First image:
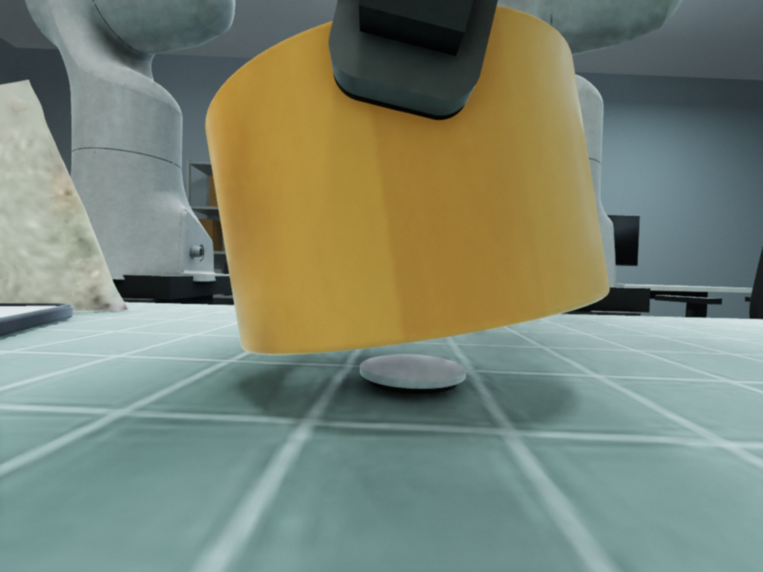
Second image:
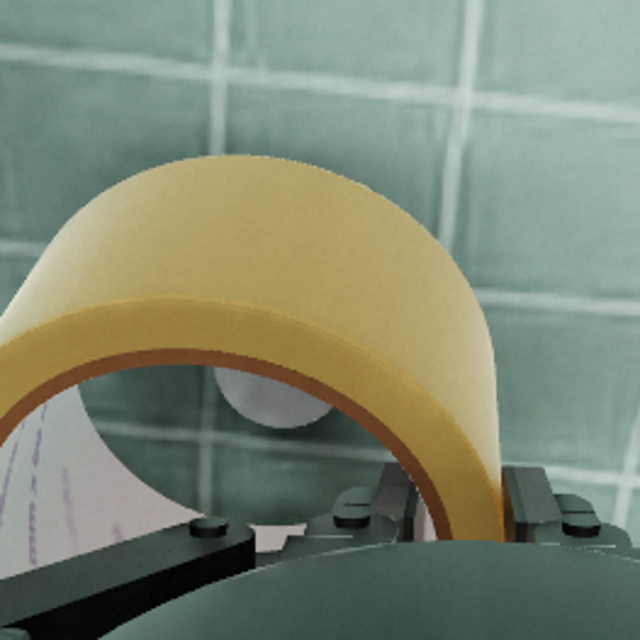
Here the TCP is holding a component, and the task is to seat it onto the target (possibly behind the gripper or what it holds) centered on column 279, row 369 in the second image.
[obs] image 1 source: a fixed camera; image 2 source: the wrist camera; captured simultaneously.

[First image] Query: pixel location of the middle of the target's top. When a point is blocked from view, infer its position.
(412, 358)

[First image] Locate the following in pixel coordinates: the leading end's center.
(417, 315)

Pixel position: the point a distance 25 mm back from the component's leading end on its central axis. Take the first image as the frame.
(403, 228)

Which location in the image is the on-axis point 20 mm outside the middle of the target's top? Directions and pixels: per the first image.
(414, 285)

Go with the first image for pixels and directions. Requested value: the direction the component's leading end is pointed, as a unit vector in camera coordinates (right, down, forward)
[0.16, 0.99, 0.00]

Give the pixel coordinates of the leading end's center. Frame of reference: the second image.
(256, 382)

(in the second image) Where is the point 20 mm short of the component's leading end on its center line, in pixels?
(240, 439)

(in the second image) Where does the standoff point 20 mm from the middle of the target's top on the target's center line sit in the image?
(269, 406)

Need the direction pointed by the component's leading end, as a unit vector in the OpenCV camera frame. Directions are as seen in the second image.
[0.09, -0.59, 0.80]

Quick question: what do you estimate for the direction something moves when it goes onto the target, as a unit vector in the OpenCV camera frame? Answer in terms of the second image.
[0.06, -0.44, 0.90]

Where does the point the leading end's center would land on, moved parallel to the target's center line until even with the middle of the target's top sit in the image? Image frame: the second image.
(262, 362)

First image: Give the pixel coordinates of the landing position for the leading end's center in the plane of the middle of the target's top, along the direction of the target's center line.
(416, 356)

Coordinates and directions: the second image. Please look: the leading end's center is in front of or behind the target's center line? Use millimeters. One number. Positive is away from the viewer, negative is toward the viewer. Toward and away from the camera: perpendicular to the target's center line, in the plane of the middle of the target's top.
-0.4

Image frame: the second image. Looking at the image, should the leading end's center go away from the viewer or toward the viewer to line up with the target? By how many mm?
0.4 mm away

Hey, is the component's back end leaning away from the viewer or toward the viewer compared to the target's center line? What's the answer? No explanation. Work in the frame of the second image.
Away

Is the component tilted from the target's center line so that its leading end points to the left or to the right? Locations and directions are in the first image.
Right

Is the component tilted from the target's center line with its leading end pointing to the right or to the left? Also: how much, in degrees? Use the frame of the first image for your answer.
11° right

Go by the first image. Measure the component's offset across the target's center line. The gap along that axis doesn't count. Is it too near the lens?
No

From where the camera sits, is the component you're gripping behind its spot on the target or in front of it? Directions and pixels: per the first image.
Behind
